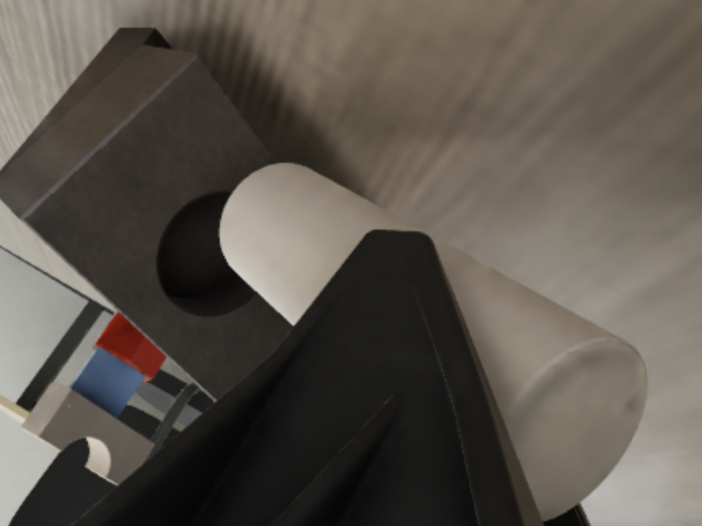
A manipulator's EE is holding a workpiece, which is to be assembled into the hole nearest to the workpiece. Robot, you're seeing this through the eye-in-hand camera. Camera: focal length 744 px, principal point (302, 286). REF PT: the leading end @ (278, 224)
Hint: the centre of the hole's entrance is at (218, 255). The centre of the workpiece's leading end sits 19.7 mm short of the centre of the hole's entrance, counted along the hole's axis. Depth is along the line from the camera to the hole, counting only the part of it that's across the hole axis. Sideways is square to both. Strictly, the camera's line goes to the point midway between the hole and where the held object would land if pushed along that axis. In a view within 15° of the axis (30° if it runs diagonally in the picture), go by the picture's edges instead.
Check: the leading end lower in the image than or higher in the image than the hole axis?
higher

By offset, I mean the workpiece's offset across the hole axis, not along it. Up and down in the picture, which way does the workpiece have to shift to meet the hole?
Down

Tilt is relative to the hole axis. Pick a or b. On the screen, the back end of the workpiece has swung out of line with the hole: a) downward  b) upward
a

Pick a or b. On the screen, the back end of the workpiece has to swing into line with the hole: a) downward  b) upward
b

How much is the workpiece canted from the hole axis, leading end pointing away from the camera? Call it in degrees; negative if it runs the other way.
+1.3

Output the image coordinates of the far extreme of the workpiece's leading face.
(322, 251)

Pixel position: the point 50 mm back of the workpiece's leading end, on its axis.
(404, 315)

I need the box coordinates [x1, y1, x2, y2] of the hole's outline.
[156, 191, 274, 316]

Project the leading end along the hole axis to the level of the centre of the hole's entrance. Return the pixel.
(238, 205)

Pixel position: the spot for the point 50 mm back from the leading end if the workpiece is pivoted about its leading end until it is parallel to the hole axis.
(422, 294)

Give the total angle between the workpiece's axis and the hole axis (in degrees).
5.6°
